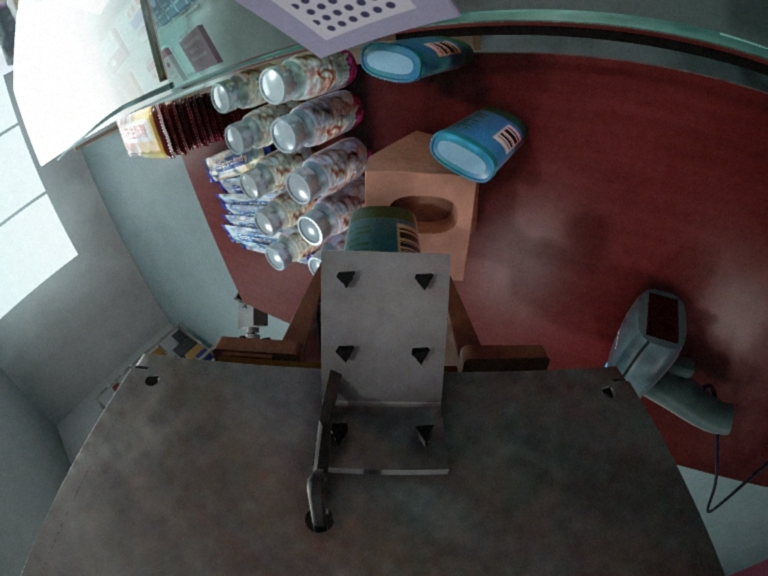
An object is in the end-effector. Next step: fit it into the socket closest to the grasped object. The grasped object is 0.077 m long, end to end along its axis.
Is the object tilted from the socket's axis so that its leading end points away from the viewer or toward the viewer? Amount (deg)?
Toward, 5°
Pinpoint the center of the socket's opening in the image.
[423, 215]
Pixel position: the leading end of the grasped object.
[382, 222]
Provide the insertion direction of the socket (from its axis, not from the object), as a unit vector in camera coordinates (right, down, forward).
[0.02, -0.53, 0.85]
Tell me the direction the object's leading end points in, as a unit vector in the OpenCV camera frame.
[0.00, -0.60, 0.80]
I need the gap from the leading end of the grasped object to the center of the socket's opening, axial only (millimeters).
7.5 mm
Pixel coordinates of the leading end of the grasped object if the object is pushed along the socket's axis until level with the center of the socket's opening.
[383, 217]
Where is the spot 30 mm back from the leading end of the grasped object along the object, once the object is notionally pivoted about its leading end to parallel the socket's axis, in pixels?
[381, 243]
